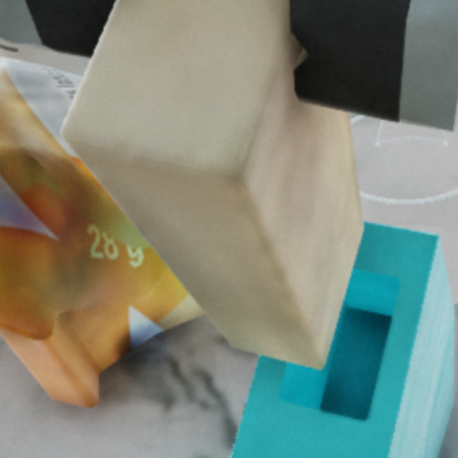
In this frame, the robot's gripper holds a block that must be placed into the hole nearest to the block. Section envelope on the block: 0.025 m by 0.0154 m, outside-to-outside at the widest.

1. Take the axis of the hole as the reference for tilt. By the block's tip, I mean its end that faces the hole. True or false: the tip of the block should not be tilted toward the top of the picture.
False

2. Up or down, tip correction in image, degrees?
Up 2°

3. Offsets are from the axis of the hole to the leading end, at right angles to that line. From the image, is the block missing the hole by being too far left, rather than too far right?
Yes

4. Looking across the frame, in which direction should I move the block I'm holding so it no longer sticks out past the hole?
To the right.

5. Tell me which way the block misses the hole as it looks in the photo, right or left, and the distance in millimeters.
Left, 3.6 millimeters

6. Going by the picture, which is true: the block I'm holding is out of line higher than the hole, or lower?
higher

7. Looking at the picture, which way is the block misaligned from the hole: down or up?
Up

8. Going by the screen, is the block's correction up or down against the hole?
The correction is down on the screen.

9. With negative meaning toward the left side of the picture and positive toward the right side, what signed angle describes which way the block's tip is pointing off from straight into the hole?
-6°
